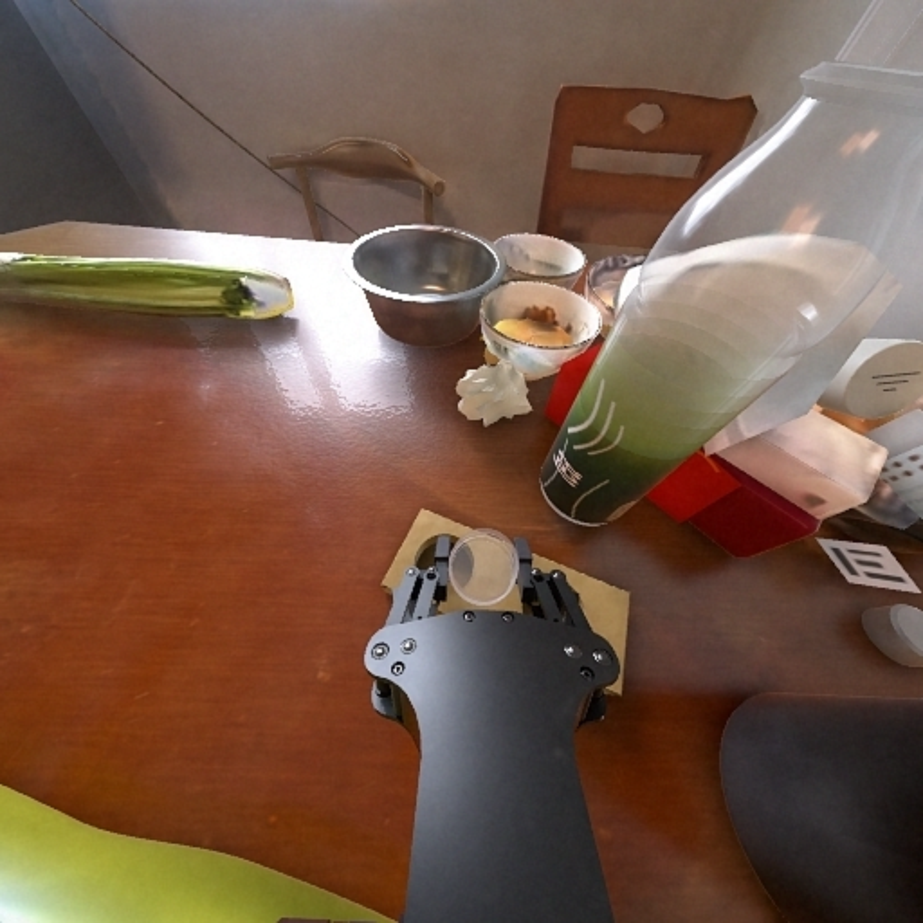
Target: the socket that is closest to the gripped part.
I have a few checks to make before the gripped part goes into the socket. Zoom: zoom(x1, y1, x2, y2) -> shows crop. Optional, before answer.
zoom(340, 520, 570, 750)
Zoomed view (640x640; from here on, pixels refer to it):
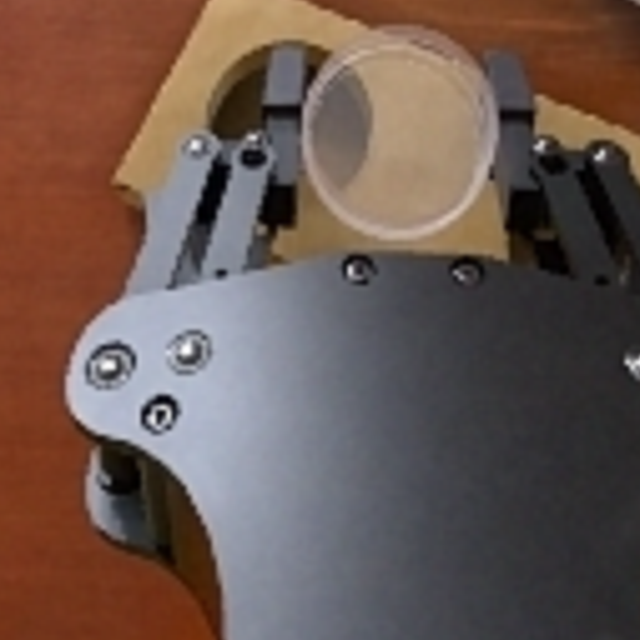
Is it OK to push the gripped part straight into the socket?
No. Swing the gripped part's tail end 2.0° right and 4.3° away from the camera, pivoting on its bottom. Shift the gripped part 22.7 mm left and 4.8 mm away from the camera. Then guide it straight in.
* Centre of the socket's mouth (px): (289, 121)
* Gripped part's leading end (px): (393, 143)
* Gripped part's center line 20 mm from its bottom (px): (400, 121)
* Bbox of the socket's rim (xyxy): [204, 40, 373, 210]
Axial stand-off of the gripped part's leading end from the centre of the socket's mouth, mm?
Hard to tell from this far: roughly 7 to 28 mm. A closer look would settle it.
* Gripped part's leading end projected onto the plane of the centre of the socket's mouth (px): (383, 166)
